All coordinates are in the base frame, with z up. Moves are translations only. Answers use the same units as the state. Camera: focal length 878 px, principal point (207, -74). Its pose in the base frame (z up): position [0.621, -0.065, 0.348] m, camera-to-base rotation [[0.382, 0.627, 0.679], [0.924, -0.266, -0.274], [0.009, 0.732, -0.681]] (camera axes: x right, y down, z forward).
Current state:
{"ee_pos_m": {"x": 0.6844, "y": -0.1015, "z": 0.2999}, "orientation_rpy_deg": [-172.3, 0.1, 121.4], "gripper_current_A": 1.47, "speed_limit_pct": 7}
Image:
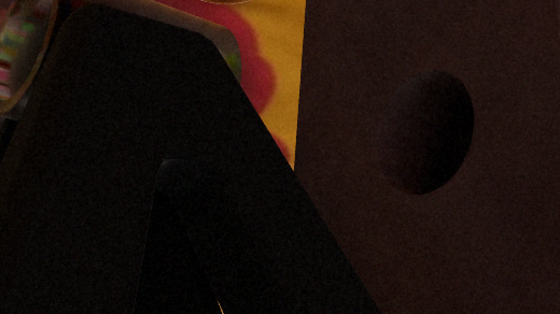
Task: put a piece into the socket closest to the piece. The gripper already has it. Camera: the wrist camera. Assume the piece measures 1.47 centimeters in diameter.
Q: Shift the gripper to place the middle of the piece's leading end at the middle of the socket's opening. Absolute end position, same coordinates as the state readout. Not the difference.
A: {"x": 0.7131, "y": -0.0833, "z": 0.2932}
